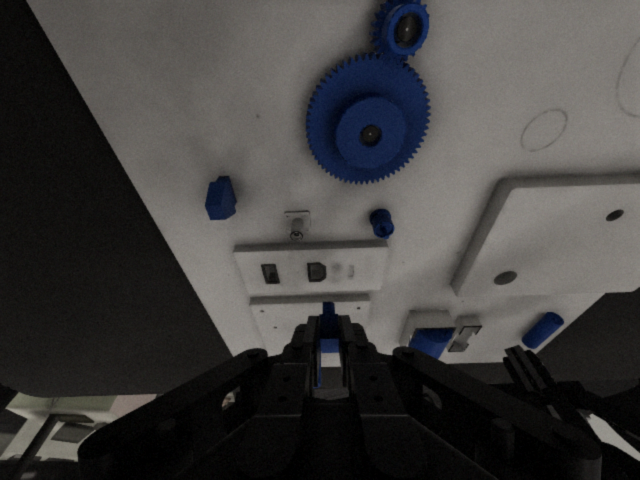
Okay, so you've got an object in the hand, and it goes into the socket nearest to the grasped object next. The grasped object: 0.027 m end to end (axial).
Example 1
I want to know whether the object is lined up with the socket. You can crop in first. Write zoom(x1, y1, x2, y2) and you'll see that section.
zoom(260, 230, 400, 370)
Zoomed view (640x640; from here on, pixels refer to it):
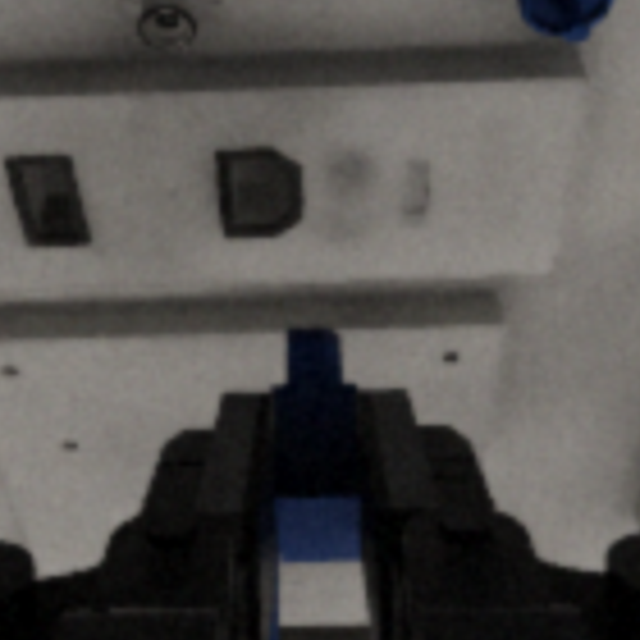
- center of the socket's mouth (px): x=260, y=195
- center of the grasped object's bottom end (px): x=315, y=356
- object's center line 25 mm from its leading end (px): x=319, y=519
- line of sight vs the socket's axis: 48.1 degrees
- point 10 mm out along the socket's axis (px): x=260, y=239
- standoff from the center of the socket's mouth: 33.4 mm
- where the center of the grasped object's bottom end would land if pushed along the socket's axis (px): x=308, y=193
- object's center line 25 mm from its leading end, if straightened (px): x=322, y=514

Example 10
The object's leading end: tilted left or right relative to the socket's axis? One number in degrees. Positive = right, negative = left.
+0.8

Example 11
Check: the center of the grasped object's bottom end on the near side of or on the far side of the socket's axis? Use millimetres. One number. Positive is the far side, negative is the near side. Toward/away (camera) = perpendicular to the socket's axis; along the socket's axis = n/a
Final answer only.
-0.2
